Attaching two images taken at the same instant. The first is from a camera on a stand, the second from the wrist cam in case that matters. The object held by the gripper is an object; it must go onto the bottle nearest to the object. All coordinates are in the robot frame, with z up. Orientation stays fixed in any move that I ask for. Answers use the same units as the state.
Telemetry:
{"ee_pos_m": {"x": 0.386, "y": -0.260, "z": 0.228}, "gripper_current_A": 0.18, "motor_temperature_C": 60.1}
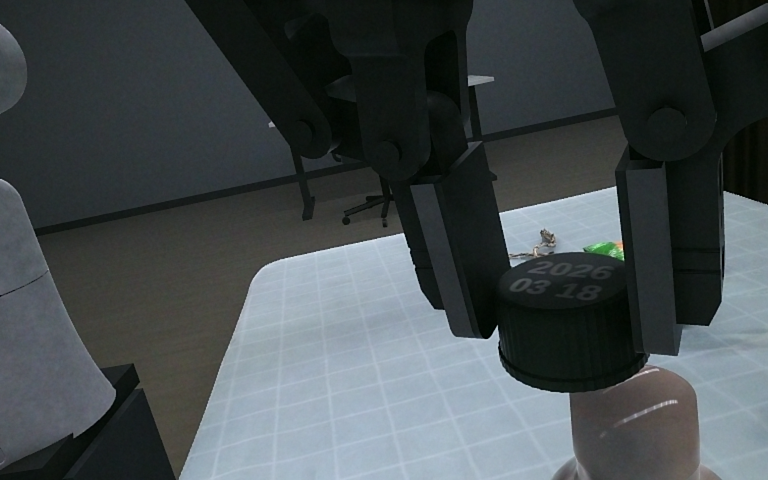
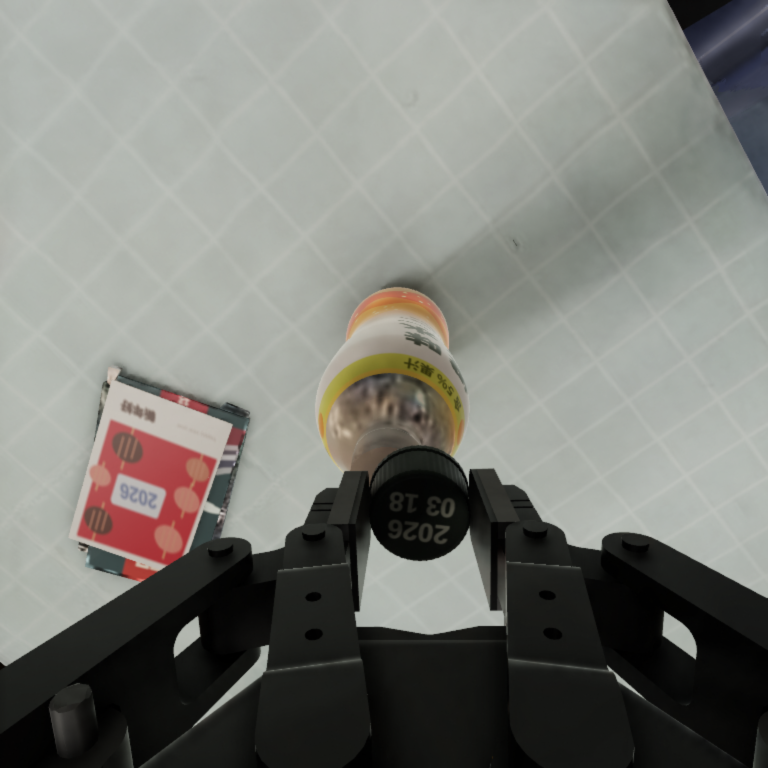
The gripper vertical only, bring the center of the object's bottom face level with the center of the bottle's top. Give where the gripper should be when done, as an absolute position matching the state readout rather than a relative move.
{"x": 0.386, "y": -0.260, "z": 0.217}
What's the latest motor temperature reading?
60.1 C
